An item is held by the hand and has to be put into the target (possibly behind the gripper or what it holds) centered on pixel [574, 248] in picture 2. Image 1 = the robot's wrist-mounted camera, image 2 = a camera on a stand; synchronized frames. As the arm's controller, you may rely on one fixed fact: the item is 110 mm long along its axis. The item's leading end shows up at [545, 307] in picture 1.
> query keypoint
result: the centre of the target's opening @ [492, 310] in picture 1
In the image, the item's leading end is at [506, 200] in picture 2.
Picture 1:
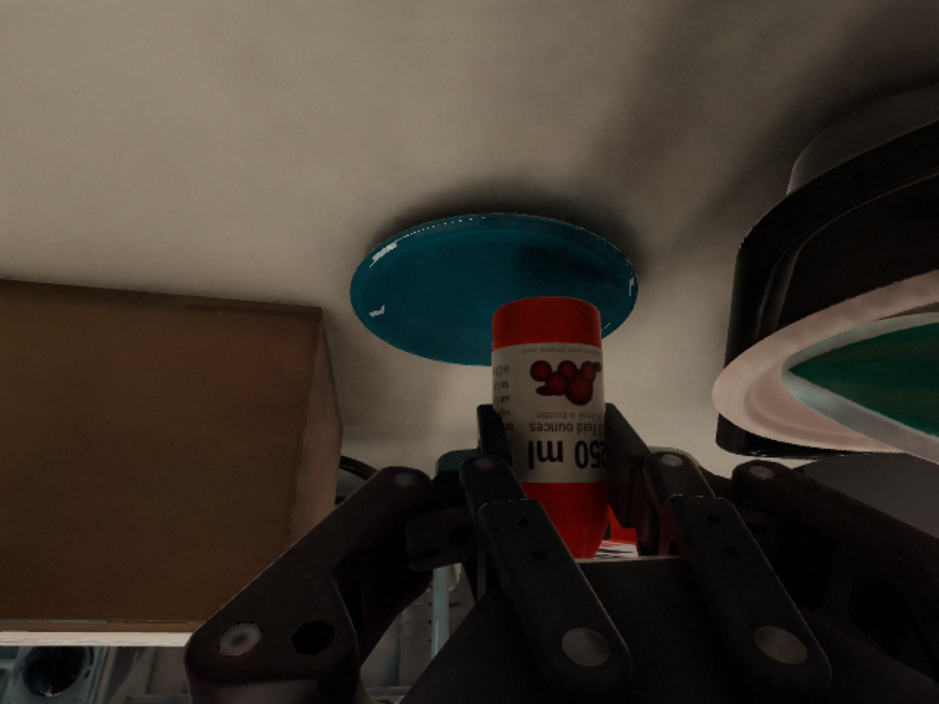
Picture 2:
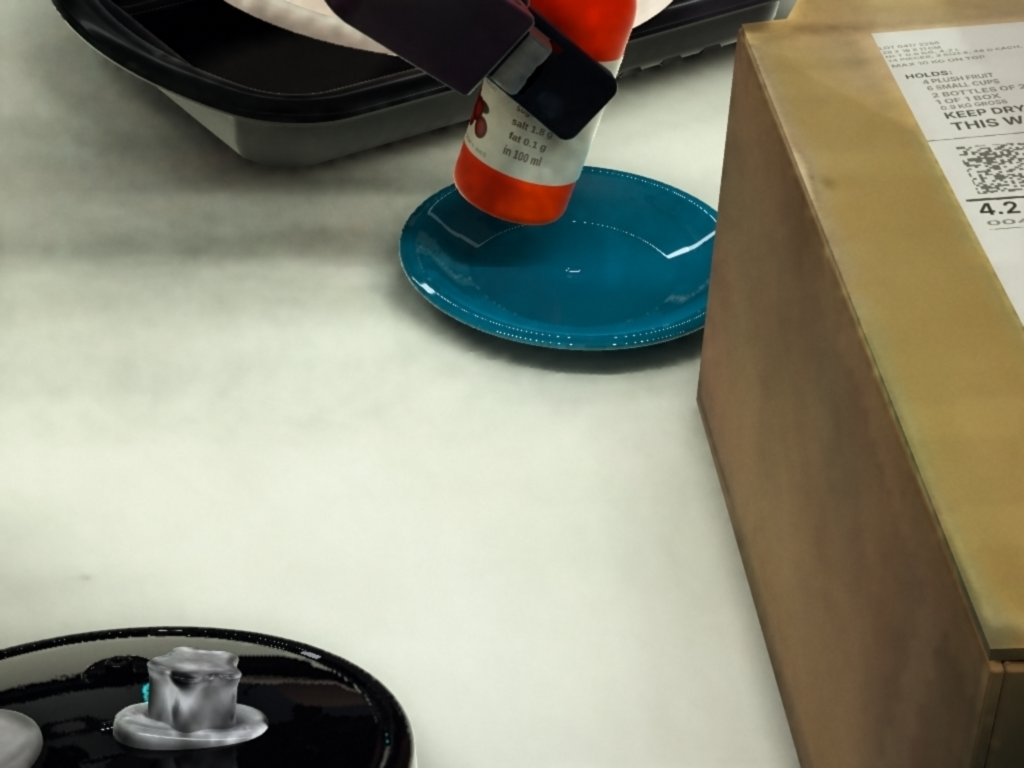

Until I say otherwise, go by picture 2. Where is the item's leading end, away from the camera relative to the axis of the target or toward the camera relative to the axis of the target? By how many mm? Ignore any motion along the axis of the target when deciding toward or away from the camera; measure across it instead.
away, 10.5 mm

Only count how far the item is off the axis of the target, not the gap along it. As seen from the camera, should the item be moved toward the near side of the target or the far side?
near

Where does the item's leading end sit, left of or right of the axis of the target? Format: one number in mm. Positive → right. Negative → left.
-20.0

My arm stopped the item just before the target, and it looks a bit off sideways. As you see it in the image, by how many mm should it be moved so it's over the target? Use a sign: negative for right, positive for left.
-20.0 mm

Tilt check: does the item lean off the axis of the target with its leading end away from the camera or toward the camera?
toward

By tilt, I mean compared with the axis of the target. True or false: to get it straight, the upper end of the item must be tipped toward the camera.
True

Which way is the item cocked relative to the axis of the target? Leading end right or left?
left

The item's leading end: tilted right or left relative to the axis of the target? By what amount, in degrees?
left, 14°
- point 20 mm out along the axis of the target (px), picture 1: [493, 362]
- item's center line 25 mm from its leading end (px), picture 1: [547, 386]
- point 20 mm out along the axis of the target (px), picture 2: [579, 186]
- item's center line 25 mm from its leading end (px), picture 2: [534, 122]
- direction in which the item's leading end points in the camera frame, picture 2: [-0.30, 0.83, 0.47]
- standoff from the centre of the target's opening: 8.0 mm
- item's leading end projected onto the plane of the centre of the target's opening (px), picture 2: [505, 224]
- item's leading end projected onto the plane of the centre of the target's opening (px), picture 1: [543, 286]

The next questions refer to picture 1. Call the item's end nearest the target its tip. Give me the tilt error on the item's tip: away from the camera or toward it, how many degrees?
Toward the camera, 15°

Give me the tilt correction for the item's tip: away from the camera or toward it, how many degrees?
Away from the camera, 15°
